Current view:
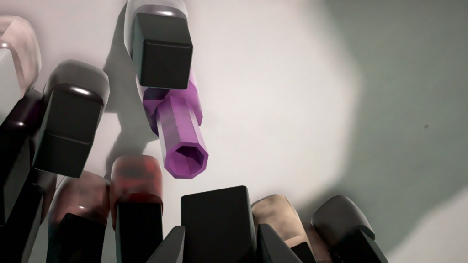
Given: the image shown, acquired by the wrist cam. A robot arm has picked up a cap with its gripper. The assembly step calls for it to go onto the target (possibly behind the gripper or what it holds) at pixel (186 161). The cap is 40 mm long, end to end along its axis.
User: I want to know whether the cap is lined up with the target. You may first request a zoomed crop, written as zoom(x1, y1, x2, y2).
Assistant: zoom(140, 83, 320, 263)
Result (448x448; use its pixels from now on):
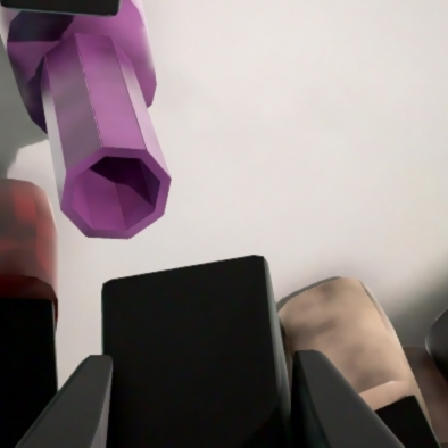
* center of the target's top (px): (115, 194)
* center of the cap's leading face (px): (197, 333)
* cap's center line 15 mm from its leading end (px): (202, 423)
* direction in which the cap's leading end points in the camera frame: [-0.07, -0.46, 0.89]
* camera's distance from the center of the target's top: 14.1 cm
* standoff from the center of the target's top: 22 mm
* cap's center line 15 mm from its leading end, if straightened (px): (224, 422)
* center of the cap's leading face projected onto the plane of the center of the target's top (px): (164, 229)
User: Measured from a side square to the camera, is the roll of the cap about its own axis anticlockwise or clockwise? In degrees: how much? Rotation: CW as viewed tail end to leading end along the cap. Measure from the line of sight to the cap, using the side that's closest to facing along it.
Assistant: anticlockwise, 7 degrees
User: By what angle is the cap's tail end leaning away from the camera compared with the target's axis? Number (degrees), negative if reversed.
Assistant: -3
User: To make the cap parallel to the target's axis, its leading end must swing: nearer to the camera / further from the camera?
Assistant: nearer
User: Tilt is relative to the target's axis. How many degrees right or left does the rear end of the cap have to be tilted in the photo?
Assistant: 9° right.
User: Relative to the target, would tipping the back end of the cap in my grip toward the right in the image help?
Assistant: Yes
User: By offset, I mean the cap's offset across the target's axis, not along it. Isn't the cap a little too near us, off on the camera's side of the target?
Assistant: No
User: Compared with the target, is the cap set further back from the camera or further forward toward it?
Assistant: Further back
